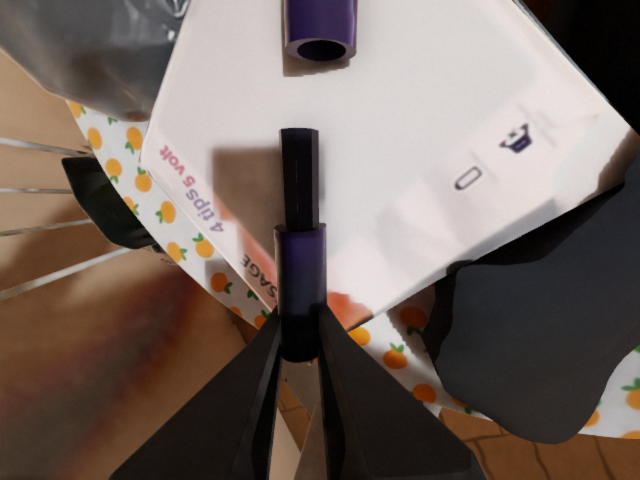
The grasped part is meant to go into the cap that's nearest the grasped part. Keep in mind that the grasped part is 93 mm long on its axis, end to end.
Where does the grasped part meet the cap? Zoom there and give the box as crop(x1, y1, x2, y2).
crop(150, 0, 500, 350)
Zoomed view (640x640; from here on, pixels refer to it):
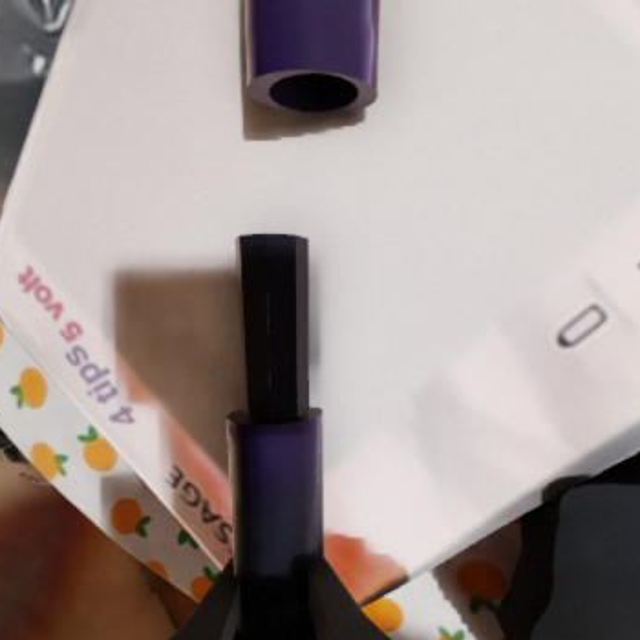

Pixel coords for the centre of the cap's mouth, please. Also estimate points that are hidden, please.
(313, 93)

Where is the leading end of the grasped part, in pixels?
(271, 238)

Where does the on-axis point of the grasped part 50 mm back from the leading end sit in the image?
(277, 483)

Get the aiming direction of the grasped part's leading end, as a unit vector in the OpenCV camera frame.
[0.00, -0.95, -0.31]

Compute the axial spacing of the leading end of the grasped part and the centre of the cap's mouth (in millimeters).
20.9 mm

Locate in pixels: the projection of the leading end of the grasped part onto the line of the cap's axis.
(313, 236)

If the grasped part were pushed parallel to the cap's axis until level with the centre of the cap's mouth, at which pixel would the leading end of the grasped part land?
(267, 103)

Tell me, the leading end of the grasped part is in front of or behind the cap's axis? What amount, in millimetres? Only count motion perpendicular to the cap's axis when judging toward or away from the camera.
behind, 3.9 mm

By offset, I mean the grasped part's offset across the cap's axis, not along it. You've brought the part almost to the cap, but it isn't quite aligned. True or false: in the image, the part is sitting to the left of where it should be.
True

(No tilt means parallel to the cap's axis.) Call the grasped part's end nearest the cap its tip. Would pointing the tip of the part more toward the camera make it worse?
No

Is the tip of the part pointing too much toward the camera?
No

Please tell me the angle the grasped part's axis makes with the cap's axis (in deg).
2 degrees
